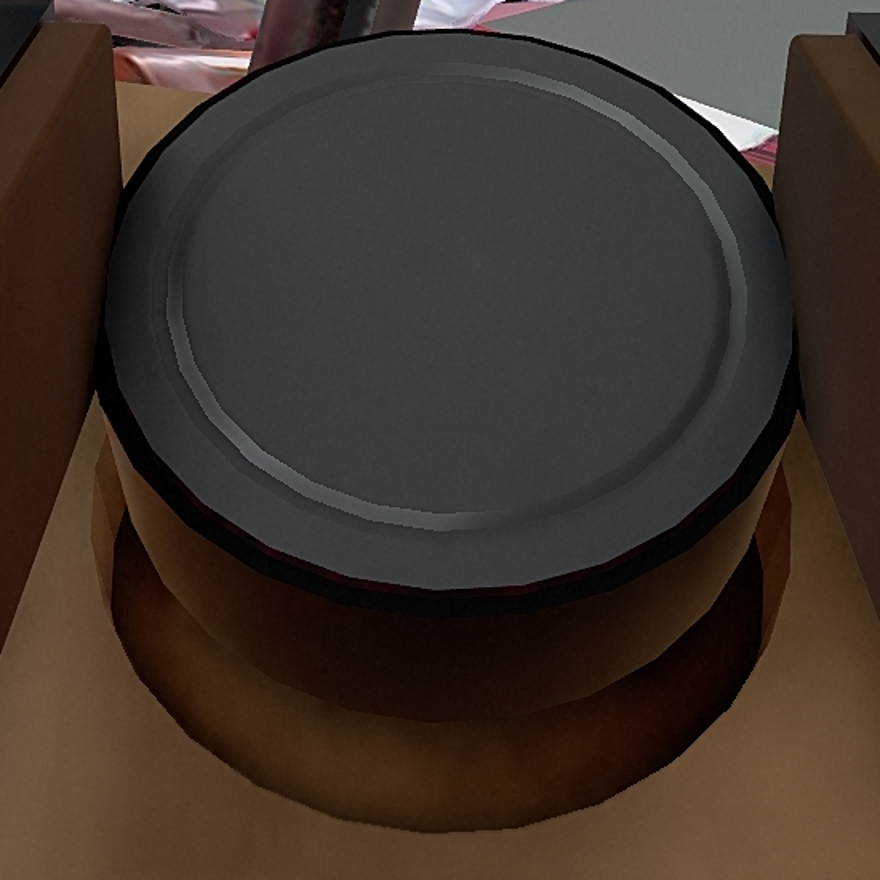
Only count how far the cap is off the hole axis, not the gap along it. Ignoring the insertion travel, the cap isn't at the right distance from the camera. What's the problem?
It's too far from the camera.
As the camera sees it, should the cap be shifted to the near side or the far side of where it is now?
the near side
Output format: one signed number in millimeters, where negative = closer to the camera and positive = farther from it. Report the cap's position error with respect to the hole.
1.6
